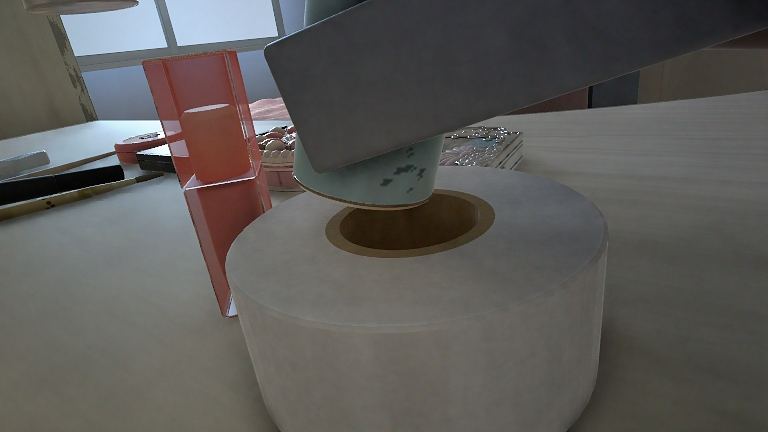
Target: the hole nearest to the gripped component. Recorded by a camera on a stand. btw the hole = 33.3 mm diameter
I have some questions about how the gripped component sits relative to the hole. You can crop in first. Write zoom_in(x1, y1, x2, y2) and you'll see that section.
zoom_in(160, 50, 500, 390)
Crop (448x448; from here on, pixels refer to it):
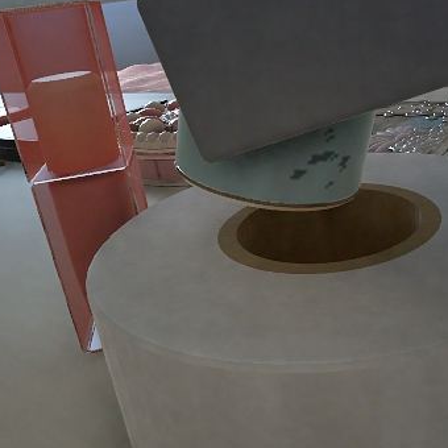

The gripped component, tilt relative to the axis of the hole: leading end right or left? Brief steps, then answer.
Leading end at (268, 178)
10 mm back along its center line: (275, 122)
If it were straight, that would be at (259, 122)
The difference has a component of 15.8 px right
At about 5.89 px/mm, that's 15.8 / 5.89 = 2.7 mm
Its rear end leans asin(2.7 / 10) = 16° that way, so its leading end points left
Answer: Left

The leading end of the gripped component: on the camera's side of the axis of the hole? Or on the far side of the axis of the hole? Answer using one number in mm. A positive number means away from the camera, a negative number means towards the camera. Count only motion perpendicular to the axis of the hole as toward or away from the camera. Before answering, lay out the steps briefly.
Leading end at (268, 178), hole at (327, 220)
Gap along the axis ≈ 9.2 mm
Pushed straight in, it lands at (275, 225)
Its miss has a component of 1.8 px away from the camera
Scale that way ≈ 2.13 px/mm
Offset = 1.8 / 2.13 = 0.8 mm
Answer: 0.8
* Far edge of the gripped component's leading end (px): (268, 152)
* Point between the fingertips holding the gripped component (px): (217, 63)
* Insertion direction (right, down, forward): [0.12, 0.92, 0.38]
